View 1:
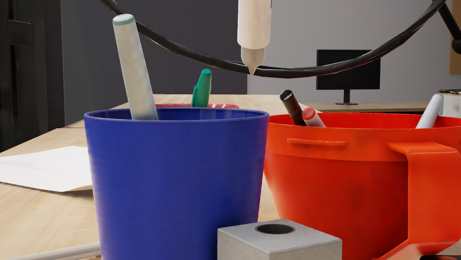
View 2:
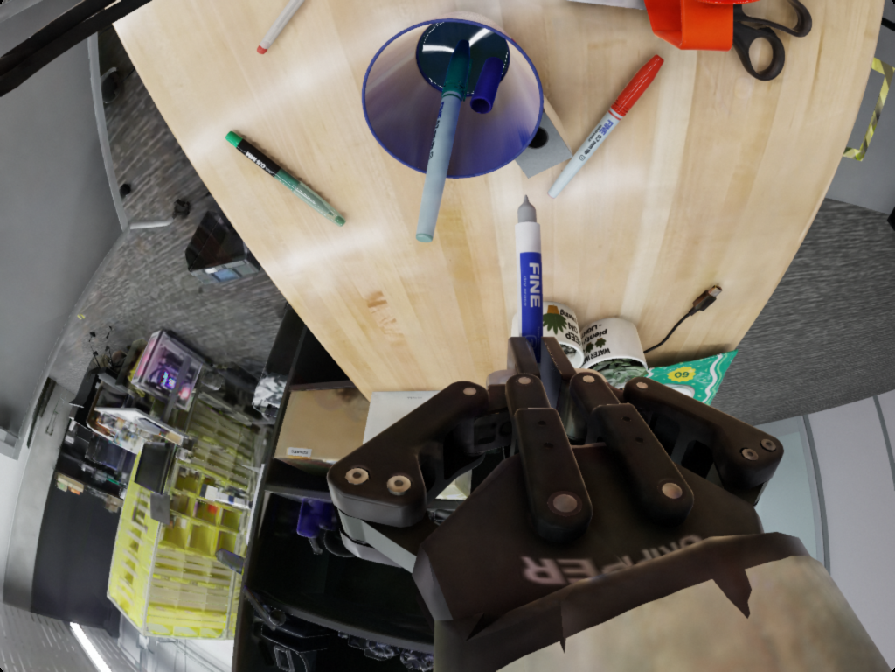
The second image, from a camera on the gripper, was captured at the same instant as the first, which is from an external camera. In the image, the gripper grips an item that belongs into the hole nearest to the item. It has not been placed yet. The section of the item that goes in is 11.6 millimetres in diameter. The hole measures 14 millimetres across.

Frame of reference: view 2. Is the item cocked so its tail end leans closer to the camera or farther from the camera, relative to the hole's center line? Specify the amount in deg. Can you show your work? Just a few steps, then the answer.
If it were straight, the item would be seen about 35° from end-on
It's seen about 69° from end-on
Its tail end leans 69 - 35 = 34° farther from the camera, so its leading end points closer to the camera
So: 34° farther

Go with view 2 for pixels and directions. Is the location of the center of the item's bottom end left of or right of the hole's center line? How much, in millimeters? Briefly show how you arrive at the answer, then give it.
Leading end at (525, 194), hole at (535, 137)
Gap along the axis ≈ 58.9 mm
Pushed straight in, it lands at (519, 138)
Its miss has a component of 16.1 px left
Scale that way ≈ 1.71 px/mm
Offset = 16.1 / 1.71 = 9.4 mm
So: 9.4 mm left
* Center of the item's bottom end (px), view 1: (251, 75)
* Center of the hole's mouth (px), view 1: (275, 229)
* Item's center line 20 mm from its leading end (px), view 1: (253, 28)
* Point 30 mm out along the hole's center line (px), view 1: (276, 151)
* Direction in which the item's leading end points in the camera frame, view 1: [-0.01, 0.77, 0.64]
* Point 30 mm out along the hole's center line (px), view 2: (540, 162)
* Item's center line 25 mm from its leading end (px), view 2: (528, 246)
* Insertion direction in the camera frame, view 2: [0.09, -0.83, 0.55]
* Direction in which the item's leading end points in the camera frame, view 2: [0.00, -1.00, 0.00]
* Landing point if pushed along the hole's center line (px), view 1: (250, 229)

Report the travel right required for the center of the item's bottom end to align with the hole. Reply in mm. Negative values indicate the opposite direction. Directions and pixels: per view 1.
+9.4

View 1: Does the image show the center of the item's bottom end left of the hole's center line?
Yes

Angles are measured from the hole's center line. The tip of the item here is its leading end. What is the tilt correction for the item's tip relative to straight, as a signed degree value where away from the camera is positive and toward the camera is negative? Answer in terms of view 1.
-34°
